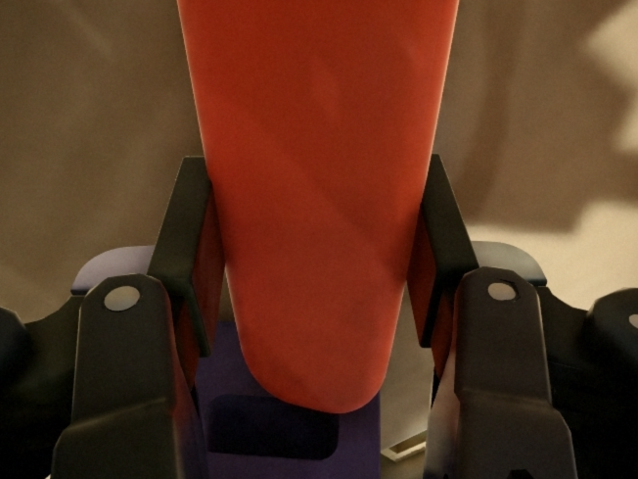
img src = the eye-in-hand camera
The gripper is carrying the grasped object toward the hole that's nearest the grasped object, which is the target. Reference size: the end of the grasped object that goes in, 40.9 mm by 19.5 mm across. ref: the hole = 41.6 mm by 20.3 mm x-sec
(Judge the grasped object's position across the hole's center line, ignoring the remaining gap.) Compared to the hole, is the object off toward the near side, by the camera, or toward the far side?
Toward the far side, 4.2 mm.
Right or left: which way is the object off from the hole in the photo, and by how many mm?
Right, 14.4 mm
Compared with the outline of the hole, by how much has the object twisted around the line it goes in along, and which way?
Clockwise, 11°.
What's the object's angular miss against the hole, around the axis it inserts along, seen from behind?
11 degrees clockwise
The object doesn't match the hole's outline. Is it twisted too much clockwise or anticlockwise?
clockwise
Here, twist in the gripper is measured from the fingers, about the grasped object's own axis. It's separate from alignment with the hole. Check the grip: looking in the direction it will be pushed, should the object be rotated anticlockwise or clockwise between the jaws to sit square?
It should be rotated anticlockwise between the jaws.
